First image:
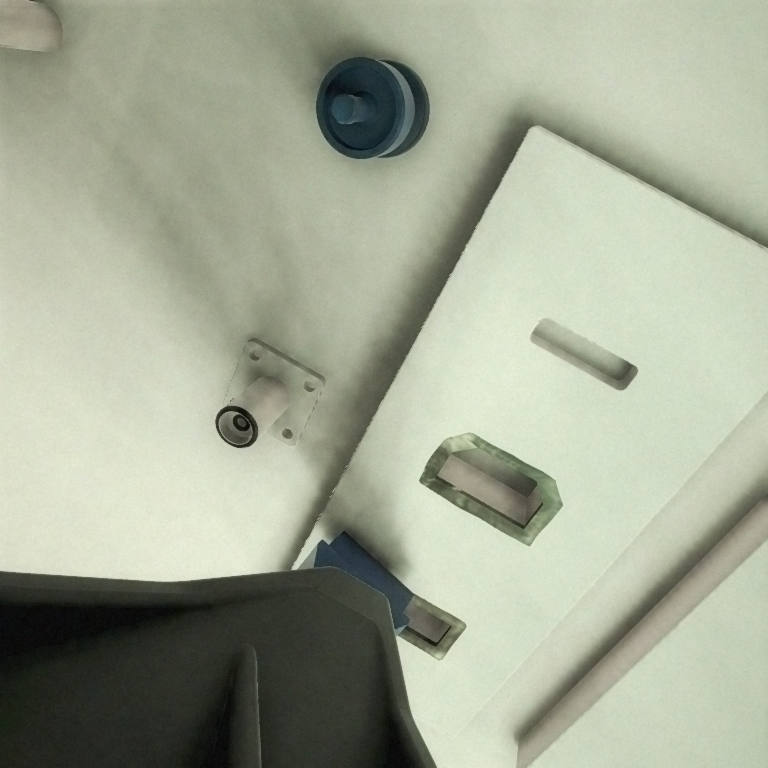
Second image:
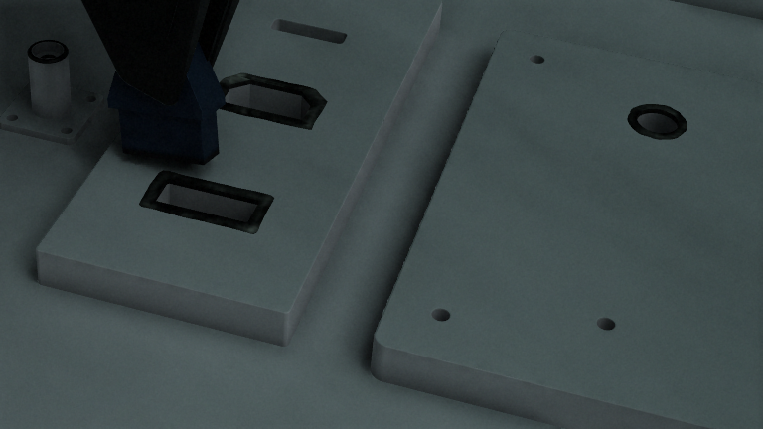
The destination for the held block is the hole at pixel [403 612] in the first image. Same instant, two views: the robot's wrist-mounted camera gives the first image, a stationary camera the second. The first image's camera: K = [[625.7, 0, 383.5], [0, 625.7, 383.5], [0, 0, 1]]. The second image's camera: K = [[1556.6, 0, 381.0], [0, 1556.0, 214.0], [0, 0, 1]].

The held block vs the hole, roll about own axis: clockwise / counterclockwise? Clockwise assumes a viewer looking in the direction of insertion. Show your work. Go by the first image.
Across its leading end, its midline runs from [335, 541] to [404, 605]
Matched to the hole, that would run from [332, 545] to [408, 601]
So it's rolled about 7° clockwise
Answer: clockwise
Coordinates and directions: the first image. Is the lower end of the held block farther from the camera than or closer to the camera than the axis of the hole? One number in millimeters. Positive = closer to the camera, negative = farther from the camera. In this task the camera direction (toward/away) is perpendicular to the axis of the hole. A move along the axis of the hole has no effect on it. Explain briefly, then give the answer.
The first image: leading end at [369, 573], hole at [403, 612]
The second image: leading end at [170, 153], hole at [206, 200]
Let g be the gap along the axis, d the offset away from the first image's camera, and s the offset to the right in the first image
s ≈ -9.1 mm
In the first image it looks -4.6 mm out along the axis: 0.7 g + 0.71 d + 0.03 s = -4.6
In the second image it looks 9.3 mm out along the axis: 0.78 g - 0.61 d - 0.12 s = 9.3
Solving: g = 3.3 mm, d = -9.3 mm
Answer: 9.3
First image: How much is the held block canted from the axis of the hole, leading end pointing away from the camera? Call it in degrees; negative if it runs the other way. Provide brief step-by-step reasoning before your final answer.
Leading end at [369, 573]
10 mm back along its center line: [351, 595]
If it were straight, that would be at [353, 608]
The difference has a component of 9.3 px closer to the camera
At about 4.08 px/mm, that's 9.3 / 4.08 = 2.3 mm
Its tail end leans asin(2.3 / 10) = 13° that way, so its leading end points farther from the camera
Answer: 13
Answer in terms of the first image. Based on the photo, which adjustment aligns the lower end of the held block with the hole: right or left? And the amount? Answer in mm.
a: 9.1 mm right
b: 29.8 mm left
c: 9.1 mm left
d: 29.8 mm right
a
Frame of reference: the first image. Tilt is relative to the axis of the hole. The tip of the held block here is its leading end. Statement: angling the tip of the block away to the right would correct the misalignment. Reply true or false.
false
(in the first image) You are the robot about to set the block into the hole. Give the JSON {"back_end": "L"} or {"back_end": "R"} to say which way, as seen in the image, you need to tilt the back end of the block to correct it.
{"back_end": "R"}
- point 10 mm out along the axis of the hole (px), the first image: [390, 649]
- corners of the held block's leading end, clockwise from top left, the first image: [344, 530], [414, 594], [395, 616], [326, 552]
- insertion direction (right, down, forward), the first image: [0.27, -0.38, 0.89]
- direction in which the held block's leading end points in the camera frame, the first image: [0.31, -0.13, 0.94]
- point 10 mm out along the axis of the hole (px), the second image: [207, 159]
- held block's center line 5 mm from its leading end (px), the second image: [168, 129]
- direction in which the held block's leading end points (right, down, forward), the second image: [0.02, 0.91, 0.42]
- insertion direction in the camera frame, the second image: [-0.08, 0.78, 0.63]
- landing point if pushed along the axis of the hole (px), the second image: [171, 166]
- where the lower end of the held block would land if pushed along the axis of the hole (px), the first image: [374, 562]
